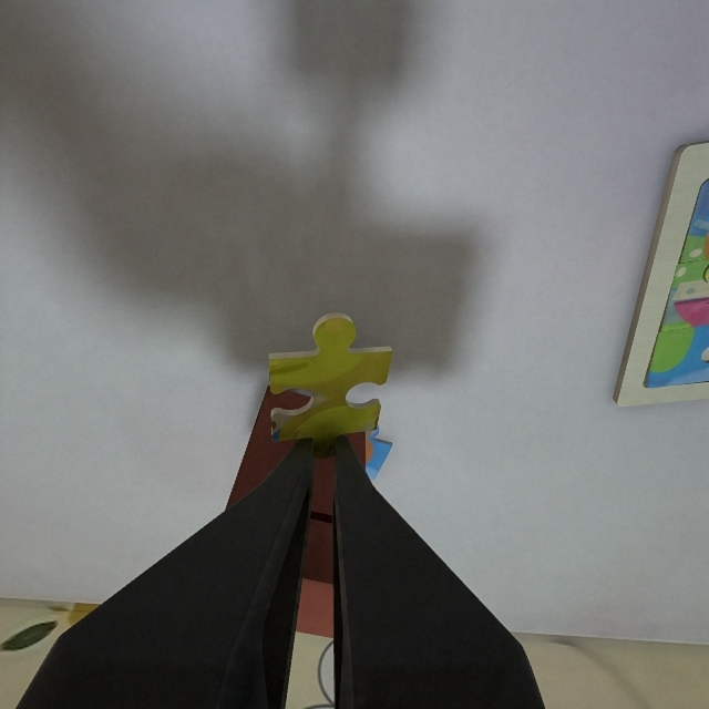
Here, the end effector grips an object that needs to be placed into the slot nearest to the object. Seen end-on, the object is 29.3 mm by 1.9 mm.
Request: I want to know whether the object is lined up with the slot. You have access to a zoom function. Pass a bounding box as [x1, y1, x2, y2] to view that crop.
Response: [140, 220, 510, 590]
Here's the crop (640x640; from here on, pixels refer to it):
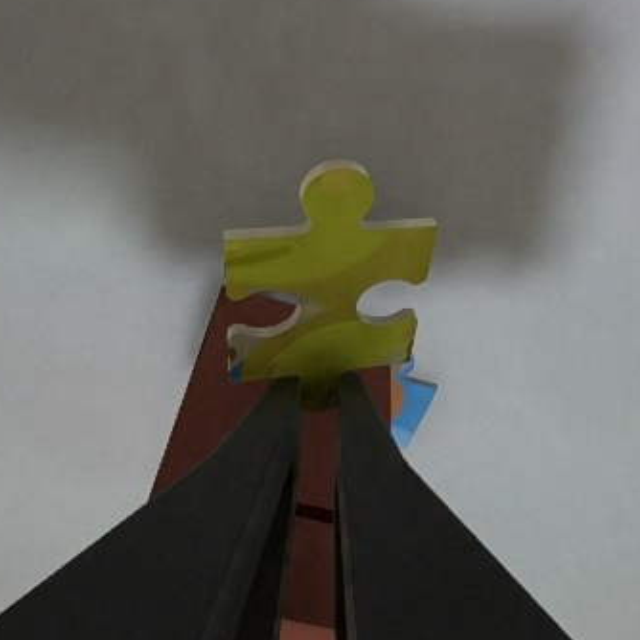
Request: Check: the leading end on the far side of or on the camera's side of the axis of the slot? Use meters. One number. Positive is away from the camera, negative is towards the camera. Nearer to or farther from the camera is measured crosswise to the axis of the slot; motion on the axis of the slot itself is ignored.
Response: -0.0042
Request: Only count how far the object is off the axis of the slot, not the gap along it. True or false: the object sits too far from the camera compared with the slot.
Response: False
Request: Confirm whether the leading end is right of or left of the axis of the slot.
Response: left
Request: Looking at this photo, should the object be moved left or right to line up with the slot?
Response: It should be moved right.
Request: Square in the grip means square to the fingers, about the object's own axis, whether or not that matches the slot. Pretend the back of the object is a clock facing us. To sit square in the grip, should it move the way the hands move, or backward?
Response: It should move the way the hands move, 13°.
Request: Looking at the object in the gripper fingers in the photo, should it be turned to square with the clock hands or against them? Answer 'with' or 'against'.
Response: with
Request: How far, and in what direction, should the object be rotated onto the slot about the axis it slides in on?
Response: 16 degrees clockwise
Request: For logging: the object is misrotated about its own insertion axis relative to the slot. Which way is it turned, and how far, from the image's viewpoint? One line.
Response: counterclockwise 16 degrees
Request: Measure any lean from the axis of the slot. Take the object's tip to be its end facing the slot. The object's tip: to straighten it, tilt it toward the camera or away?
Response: Toward, by 9°.
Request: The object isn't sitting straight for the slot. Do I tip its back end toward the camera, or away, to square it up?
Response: Away
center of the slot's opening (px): (284,506)
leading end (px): (317,407)
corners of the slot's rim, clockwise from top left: (211,482), (356,515), (356,529), (208,496)
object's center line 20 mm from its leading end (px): (325,327)
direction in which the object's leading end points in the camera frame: [-0.10, 0.77, 0.63]
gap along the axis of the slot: 0.0333 m
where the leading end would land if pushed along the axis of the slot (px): (270,520)
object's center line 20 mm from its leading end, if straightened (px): (353,321)
